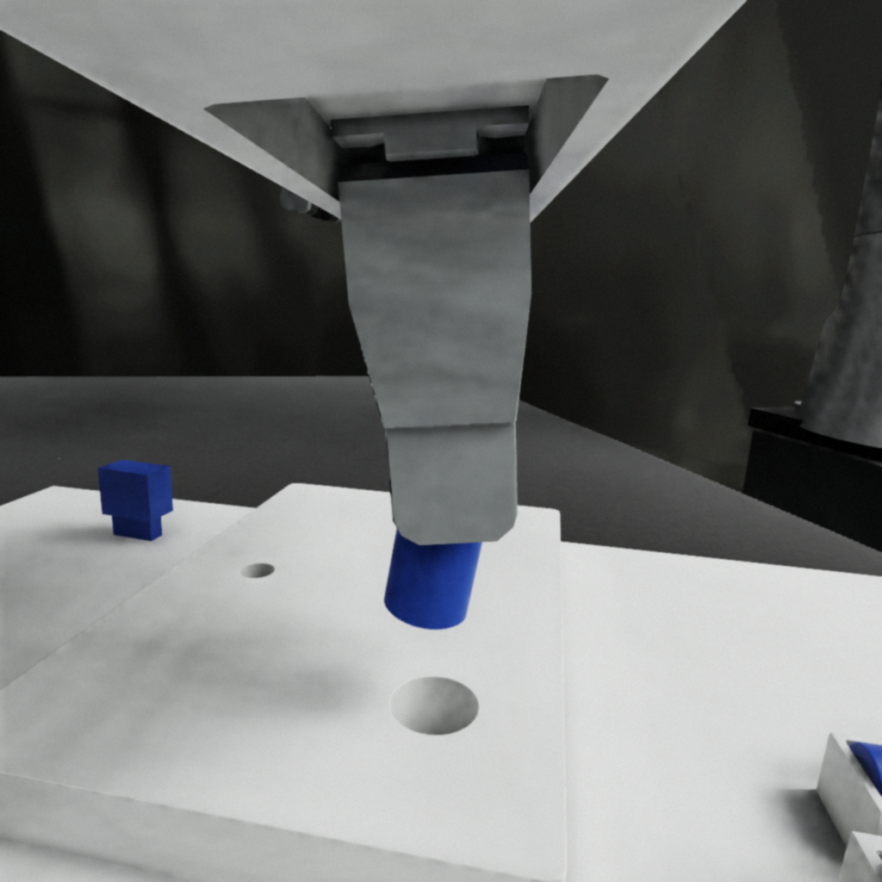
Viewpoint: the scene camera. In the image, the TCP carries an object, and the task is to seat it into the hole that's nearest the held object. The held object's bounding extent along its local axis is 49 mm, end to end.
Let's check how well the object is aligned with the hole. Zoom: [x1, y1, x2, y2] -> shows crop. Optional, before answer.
[300, 530, 560, 790]
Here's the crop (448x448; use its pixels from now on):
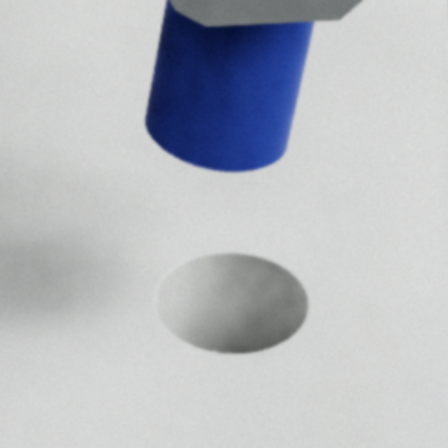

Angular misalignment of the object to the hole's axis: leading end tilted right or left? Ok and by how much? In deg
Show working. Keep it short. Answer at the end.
Leading end at [215, 133]
10 mm back along its center line: [232, 50]
If it were straight, that would be at [219, 49]
The difference has a component of 13.2 px right
At about 9.34 px/mm, that's 13.2 / 9.34 = 1.4 mm
Its upper end leans asin(1.4 / 10) = 8° that way, so its leading end points left
Answer: Left, 8 degrees

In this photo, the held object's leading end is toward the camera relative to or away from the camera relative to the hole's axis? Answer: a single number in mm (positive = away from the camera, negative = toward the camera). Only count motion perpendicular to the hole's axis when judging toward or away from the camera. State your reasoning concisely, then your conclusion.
Leading end at [215, 133], hole at [231, 298]
Gap along the axis ≈ 18.9 mm
Pushed straight in, it lands at [209, 283]
Its miss has a component of 14.4 px away from the camera
Scale that way ≈ 5.78 px/mm
Offset = 14.4 / 5.78 = 2.5 mm
Answer: 2.5

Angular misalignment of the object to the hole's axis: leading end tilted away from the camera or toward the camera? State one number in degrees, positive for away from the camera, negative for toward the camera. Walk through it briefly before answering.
If it were straight, the object would be seen about 61° from end-on
It's seen about 61° from end-on
Its upper end leans 61 - 61 = 0°
Answer: 0
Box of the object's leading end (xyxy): [144, 97, 286, 175]
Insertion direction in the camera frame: [-0.04, 0.97, 0.24]
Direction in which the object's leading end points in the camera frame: [-0.18, 0.95, 0.24]
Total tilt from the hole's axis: 8 degrees
